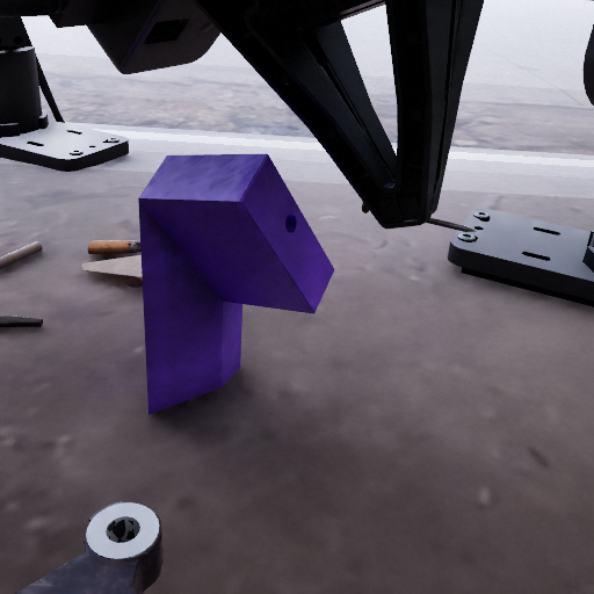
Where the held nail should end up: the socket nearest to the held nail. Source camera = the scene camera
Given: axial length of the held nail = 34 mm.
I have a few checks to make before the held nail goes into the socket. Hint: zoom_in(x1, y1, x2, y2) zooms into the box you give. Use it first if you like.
zoom_in(250, 110, 470, 330)
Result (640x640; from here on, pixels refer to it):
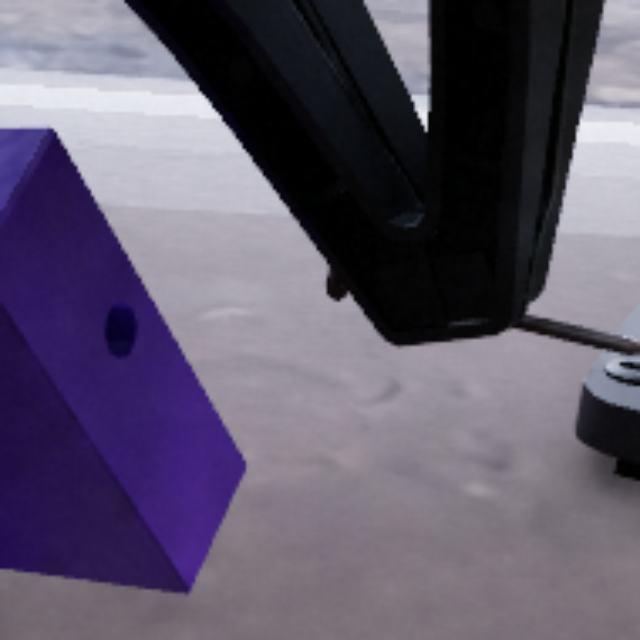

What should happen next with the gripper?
Tilt the held nail's back end 10° toward the top of the picture, pivoting on its leading end. Shift the held nail 6.1 mm toward the bottom of the picture and 4.9 mm toward the viewer. Then guide it straight in.

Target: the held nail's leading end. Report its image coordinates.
x=337, y=278

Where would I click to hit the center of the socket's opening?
x=121, y=330

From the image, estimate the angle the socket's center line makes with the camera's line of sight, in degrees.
56°

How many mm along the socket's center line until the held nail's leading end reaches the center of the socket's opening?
22.2 mm

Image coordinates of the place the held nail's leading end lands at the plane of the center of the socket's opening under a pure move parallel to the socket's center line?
x=149, y=272
